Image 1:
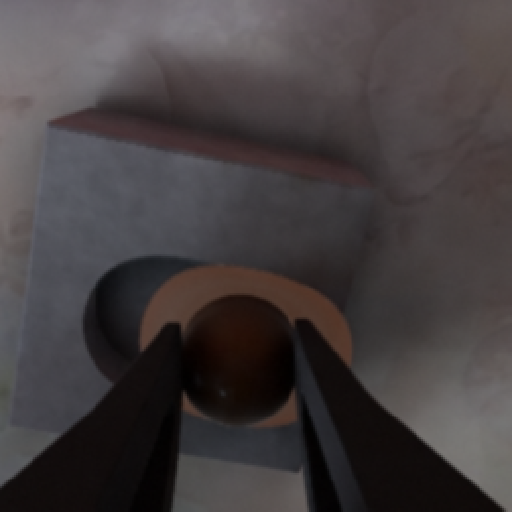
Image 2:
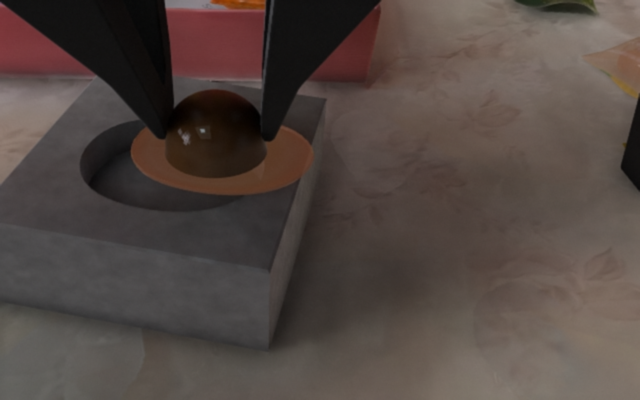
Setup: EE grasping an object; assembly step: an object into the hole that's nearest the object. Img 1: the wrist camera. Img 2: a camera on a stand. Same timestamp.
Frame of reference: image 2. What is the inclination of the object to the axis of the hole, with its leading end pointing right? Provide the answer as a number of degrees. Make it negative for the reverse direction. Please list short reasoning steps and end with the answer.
Leading end at (223,150)
10 mm back along its center line: (222,118)
If it were straight, that would be at (222,120)
The difference has a component of 0.3 px right
At about 3.8 px/mm, that's 0.3 / 3.8 = 0.1 mm
Its back end leans asin(0.1 / 10) = 1° that way, so its leading end points left
Answer: -1

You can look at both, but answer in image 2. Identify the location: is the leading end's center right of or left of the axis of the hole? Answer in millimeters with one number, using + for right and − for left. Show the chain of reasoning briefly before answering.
Leading end at (223,150), hole at (173,160)
Gap along the axis ≈ 4.2 mm
Pushed straight in, it lands at (224,162)
Its miss has a component of 50.0 px right
Scale that way ≈ 3.65 px/mm
Offset = 50.0 / 3.65 = 13.7 mm
Answer: 13.7

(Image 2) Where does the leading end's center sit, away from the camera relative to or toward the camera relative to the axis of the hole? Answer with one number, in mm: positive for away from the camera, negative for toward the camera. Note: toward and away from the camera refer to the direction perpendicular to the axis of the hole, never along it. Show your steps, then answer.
Image 2: leading end at (223,150), hole at (173,160)
Image 1: leading end at (246,343), hole at (189,332)
Let g be the gap along the axis, d the offset away from image 2's camera, and s the offset to the right in image 2
s ≈ 13.7 mm
In image 2 it looks 1.3 mm out along the axis: 0.79 g + 0.61 d - 0.03 s = 1.3
In image 1 it looks 0.3 mm out along the axis: 0.53 g - 0.79 d - 0.29 s = 0.3
Solving: g = 4.2 mm, d = -2.6 mm
Answer: -2.6

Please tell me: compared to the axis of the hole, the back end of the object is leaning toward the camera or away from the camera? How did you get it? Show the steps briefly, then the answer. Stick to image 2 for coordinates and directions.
If it were straight, the object would be seen about 53° from end-on
It's seen about 58° from end-on
Its back end leans 58 - 53 = 5° away from the camera, so its leading end points toward the camera
Answer: Away
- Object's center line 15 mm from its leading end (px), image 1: (247,381)
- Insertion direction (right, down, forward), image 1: [-0.03, -0.21, 0.98]
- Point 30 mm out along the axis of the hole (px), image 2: (163,64)
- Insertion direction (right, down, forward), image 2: [-0.06, 0.75, 0.66]
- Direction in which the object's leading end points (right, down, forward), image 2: [-0.06, 0.80, 0.59]
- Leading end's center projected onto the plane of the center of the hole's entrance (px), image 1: (246,333)
